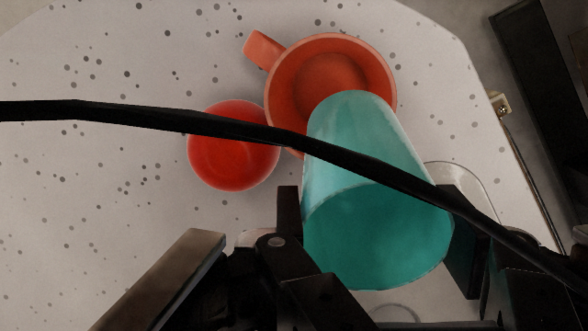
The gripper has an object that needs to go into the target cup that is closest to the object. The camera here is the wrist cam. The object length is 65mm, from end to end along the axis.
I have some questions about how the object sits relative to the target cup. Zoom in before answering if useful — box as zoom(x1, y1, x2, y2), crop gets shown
zoom(180, 20, 480, 320)
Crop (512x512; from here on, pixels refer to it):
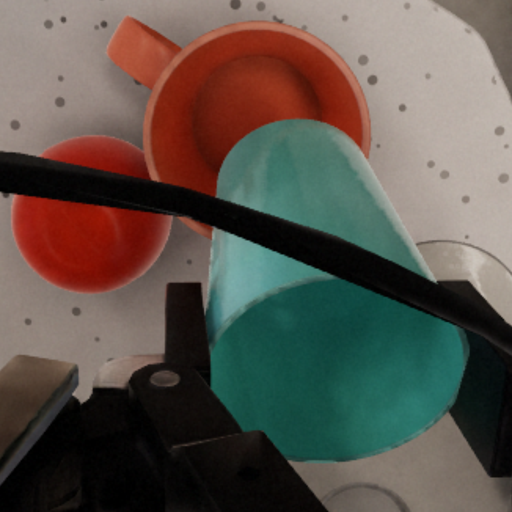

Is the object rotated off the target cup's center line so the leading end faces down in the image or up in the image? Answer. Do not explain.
up

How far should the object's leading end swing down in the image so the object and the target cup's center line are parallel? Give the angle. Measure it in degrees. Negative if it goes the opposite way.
+22.4

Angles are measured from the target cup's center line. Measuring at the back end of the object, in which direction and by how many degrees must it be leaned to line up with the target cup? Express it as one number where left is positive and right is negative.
+5.3°

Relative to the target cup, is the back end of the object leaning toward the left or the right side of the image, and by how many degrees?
Toward the right side, 5.3 degrees

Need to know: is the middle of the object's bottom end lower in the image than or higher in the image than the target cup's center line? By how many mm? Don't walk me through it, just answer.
lower, 9.5 mm

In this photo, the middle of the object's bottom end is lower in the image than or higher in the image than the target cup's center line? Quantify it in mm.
lower, 9.5 mm

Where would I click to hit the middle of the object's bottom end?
[292, 183]

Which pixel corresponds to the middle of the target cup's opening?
[255, 139]

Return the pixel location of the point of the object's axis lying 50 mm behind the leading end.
[320, 321]

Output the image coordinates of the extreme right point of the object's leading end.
[368, 181]

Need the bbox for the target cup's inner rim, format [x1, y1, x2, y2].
[150, 29, 363, 241]

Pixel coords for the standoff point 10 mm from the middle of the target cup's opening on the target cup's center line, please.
[255, 144]

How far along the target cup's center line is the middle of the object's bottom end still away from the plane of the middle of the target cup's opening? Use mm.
Unclear from nearly end-on: probably 2 to 24 mm. A look from the side would settle it.

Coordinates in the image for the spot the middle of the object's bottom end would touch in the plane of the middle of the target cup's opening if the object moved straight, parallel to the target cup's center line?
[290, 176]

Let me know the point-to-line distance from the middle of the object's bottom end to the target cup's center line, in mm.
13.3 mm
